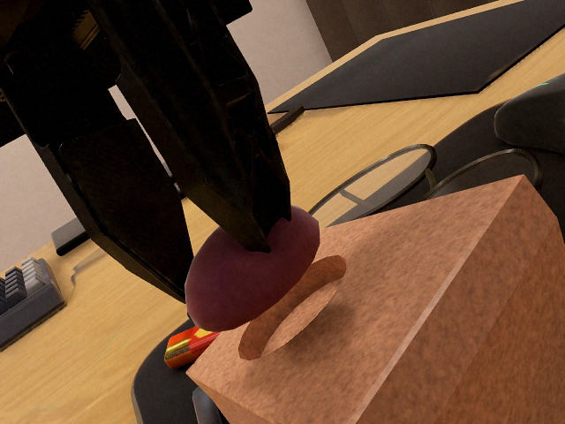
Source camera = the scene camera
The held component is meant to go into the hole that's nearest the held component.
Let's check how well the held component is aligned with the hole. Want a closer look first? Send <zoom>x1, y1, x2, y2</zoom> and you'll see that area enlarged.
<zoom>180, 84, 520, 424</zoom>
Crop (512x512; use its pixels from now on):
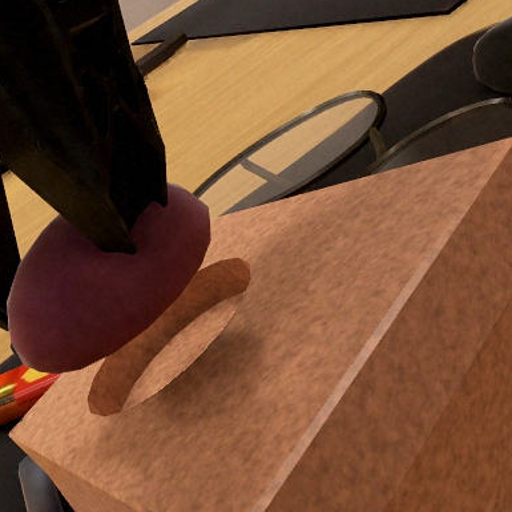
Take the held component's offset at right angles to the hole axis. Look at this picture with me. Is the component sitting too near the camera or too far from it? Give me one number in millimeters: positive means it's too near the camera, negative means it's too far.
+26.7 mm
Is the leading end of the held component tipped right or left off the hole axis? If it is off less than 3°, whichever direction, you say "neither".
neither
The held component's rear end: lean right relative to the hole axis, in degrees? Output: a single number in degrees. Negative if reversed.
2
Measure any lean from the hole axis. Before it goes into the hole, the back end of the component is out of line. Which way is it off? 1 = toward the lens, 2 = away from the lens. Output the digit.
1
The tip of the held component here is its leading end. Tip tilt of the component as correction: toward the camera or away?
As correction, the tip should be tilted 8° toward the camera.
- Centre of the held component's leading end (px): (121, 288)
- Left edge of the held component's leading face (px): (33, 367)
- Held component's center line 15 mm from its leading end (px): (65, 223)
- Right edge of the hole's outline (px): (243, 258)
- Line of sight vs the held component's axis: 68°
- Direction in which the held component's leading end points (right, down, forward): [0.60, 0.74, 0.30]
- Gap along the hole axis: 20.0 mm
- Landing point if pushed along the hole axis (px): (198, 370)
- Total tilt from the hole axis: 8°
